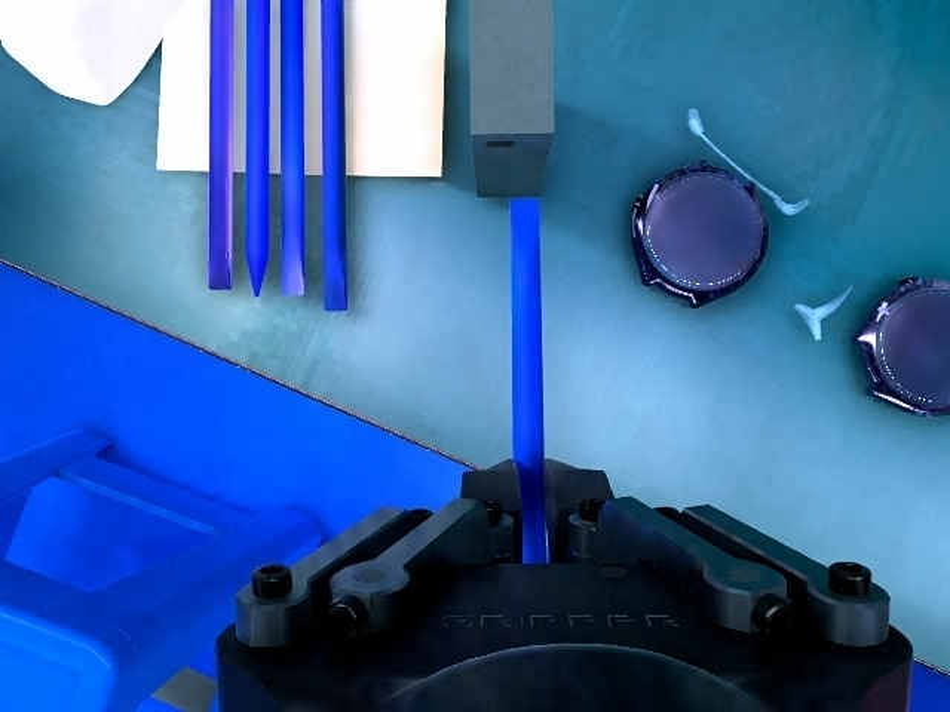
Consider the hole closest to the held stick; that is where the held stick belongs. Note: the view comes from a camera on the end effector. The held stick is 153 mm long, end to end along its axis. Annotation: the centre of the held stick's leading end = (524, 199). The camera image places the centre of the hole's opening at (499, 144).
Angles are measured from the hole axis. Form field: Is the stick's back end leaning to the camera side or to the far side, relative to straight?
The back end leans 13° to the camera side.
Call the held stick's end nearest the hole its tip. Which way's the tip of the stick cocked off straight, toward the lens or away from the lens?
Away
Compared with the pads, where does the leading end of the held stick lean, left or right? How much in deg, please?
0°
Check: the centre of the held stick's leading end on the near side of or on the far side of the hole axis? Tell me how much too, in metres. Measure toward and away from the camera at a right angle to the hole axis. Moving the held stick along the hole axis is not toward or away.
Far side, 0.0005 m
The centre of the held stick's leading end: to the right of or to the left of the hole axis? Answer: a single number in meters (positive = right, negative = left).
+0.0071
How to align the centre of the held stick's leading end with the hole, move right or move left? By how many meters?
Left, 0.0071 m
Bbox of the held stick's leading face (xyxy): [510, 198, 539, 200]
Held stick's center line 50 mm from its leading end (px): (527, 369)
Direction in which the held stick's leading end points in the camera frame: [0.00, -0.96, 0.27]
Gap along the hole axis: 0.0159 m
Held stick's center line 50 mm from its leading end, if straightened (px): (526, 374)
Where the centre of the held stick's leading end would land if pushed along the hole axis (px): (524, 144)
